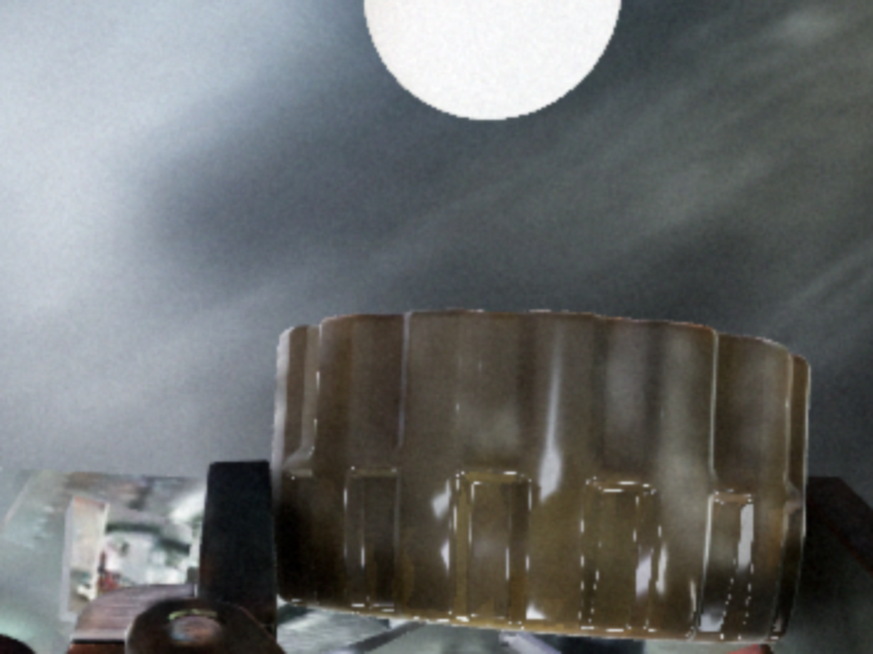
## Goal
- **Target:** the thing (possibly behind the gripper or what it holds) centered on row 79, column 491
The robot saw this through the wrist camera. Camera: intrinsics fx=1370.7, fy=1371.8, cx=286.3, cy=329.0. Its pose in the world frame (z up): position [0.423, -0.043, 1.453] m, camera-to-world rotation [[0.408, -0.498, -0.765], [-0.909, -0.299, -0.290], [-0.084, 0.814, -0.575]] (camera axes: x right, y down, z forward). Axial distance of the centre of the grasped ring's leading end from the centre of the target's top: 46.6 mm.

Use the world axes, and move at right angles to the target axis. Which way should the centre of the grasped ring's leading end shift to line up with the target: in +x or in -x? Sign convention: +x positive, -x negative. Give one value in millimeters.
-3

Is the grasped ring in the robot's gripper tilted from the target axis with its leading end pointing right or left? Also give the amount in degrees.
Right, 3°

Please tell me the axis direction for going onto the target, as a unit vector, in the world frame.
[0.00, 0.00, -1.00]

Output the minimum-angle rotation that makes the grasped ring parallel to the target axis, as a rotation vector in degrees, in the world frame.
[-11, 24, 0]

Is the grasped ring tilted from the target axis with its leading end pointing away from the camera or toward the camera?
Toward

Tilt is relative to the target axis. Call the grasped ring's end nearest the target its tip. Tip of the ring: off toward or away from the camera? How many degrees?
Toward, 26°

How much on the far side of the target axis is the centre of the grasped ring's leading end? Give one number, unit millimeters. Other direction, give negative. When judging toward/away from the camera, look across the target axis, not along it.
0

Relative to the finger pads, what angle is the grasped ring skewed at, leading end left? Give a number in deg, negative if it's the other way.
-3

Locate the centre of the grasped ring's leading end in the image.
[534, 352]

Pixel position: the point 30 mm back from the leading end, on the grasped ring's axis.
[522, 608]

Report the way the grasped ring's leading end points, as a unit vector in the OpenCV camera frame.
[0.07, -0.99, 0.16]

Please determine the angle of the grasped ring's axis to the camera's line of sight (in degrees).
81°

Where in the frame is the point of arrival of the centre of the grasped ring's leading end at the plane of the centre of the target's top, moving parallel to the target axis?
[527, 76]

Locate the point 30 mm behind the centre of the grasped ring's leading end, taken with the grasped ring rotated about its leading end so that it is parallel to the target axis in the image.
[539, 583]

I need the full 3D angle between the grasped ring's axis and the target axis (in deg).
26°
